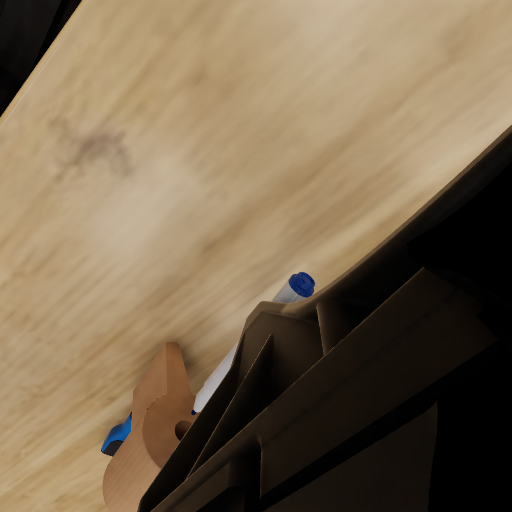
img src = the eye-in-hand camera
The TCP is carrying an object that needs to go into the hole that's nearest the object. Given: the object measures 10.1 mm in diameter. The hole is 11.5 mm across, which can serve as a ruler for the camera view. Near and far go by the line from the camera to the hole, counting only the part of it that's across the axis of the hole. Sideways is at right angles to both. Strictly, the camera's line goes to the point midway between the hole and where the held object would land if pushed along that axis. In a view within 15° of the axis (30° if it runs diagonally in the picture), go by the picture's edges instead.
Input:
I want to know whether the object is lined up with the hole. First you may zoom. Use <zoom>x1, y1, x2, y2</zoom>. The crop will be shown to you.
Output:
<zoom>130, 360, 230, 460</zoom>
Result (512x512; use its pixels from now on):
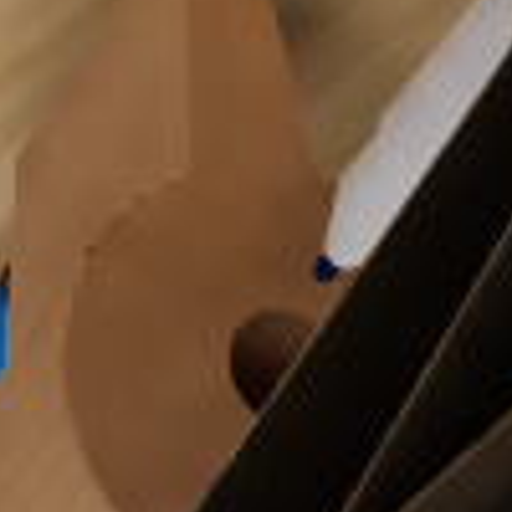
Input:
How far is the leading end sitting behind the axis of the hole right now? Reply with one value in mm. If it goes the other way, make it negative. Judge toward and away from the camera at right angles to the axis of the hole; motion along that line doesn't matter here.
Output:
3
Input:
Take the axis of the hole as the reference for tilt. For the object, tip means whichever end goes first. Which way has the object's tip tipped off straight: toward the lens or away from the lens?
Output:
Away from the lens, by 3.7°.
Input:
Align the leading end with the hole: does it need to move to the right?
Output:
Yes
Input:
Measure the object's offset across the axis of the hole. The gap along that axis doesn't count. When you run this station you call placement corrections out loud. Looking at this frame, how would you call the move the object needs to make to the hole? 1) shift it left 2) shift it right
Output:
2
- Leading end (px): [321, 275]
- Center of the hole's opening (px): [284, 367]
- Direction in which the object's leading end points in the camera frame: [-0.51, 0.72, 0.47]
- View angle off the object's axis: 36.7 degrees
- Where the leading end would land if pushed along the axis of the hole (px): [278, 327]
